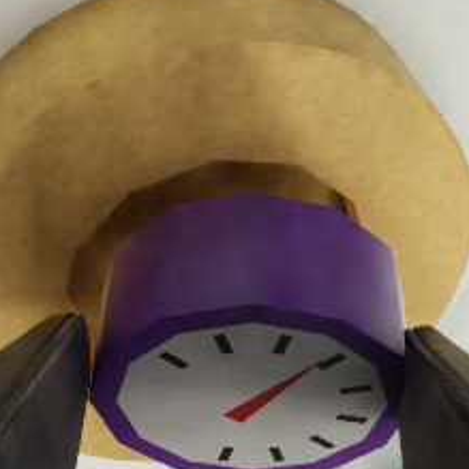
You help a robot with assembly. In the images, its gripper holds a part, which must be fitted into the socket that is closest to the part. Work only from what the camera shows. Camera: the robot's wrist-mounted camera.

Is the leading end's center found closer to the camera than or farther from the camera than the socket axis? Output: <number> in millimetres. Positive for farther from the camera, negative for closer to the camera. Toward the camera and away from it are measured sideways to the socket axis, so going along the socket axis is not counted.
-4.4

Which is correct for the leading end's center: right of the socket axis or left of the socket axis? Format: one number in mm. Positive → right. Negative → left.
4.6

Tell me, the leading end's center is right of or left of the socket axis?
right

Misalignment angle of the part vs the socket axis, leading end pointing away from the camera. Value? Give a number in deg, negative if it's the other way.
-5

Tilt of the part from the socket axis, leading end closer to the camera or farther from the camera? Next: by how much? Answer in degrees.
closer, 5°

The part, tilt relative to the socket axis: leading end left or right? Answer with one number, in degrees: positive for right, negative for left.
16

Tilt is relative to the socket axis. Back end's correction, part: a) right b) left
a

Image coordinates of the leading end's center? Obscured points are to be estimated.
[252, 293]

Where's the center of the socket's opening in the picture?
[219, 286]

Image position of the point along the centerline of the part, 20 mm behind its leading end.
[251, 403]

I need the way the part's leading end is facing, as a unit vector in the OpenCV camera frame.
[0.02, -0.72, 0.69]

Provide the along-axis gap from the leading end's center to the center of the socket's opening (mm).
8.4 mm

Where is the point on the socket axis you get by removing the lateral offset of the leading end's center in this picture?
[231, 321]

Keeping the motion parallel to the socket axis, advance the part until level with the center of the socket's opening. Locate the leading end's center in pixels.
[239, 259]
